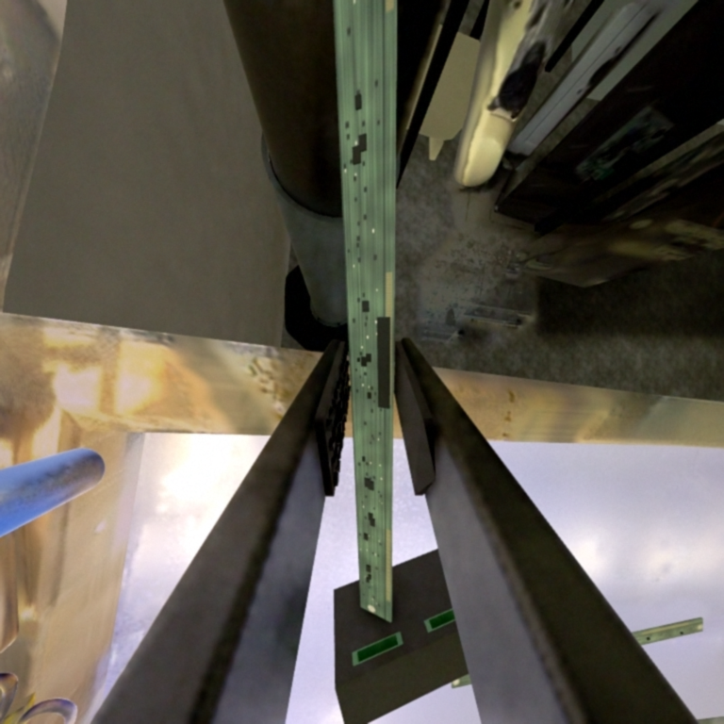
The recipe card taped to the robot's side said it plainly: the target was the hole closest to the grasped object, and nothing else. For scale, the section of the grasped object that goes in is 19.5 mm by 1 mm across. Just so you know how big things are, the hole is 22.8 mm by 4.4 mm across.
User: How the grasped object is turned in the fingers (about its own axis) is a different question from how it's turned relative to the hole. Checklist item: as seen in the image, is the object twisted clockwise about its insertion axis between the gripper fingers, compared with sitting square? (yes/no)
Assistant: Yes
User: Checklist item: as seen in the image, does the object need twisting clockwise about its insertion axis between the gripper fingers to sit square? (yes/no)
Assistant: No
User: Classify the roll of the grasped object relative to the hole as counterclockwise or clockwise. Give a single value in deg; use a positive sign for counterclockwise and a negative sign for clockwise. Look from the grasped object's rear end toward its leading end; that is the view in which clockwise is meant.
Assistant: -32
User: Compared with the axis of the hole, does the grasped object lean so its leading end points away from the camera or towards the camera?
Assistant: Away
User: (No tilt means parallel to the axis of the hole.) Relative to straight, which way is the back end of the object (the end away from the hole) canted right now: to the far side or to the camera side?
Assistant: Camera side
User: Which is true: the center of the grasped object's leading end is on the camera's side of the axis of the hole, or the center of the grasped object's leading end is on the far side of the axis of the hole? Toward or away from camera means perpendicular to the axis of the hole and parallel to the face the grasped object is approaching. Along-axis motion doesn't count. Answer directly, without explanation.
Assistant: Far side
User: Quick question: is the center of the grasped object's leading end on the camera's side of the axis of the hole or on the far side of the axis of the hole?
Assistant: Far side
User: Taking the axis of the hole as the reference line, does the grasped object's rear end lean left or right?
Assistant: Right
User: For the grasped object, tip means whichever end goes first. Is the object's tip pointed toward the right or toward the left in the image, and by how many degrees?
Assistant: Toward the left, 8°
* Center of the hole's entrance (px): x=377, y=648
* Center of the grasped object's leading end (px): x=375, y=613
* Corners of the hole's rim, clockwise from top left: x=356, y=651, x=395, y=634, x=398, y=644, x=357, y=662
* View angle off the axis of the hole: 36 deg
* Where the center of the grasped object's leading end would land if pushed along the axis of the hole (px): x=377, y=619
